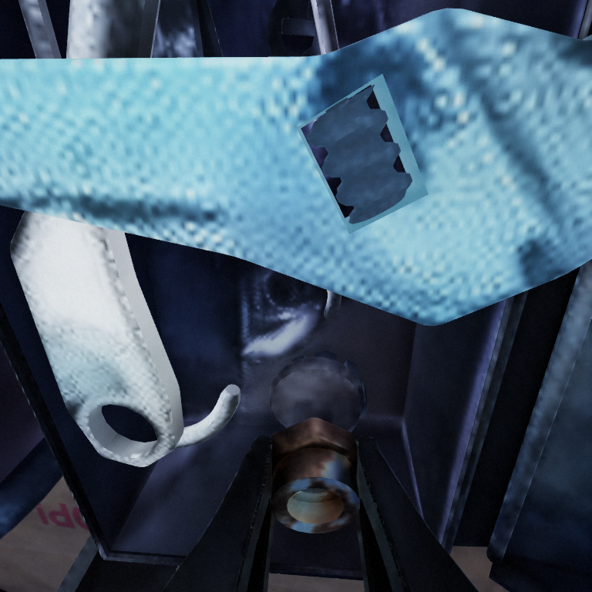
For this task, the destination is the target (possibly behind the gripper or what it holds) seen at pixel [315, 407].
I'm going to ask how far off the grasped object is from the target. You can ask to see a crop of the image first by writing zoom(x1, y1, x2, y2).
zoom(210, 300, 450, 540)
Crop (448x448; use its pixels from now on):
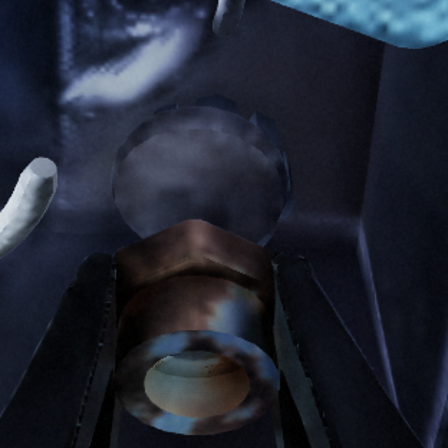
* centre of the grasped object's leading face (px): (193, 282)
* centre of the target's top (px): (197, 200)
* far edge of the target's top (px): (193, 262)
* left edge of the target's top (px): (111, 193)
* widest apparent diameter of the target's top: 170 px
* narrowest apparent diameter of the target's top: 128 px
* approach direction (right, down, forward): [0.10, -0.43, 0.90]
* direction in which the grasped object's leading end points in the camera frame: [0.02, -0.43, 0.90]
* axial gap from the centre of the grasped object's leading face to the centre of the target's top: 15.2 mm
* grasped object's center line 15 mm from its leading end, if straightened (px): (187, 377)
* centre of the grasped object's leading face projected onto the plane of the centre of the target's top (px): (197, 208)
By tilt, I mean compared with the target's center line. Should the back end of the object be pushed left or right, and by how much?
Left, 4°
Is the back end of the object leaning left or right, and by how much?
Right, 4°
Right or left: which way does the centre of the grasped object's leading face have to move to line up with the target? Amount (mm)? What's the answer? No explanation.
left, 0.2 mm
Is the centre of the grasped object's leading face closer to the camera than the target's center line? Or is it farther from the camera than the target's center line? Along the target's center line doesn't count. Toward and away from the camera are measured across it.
farther
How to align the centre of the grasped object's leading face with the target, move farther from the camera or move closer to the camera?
closer
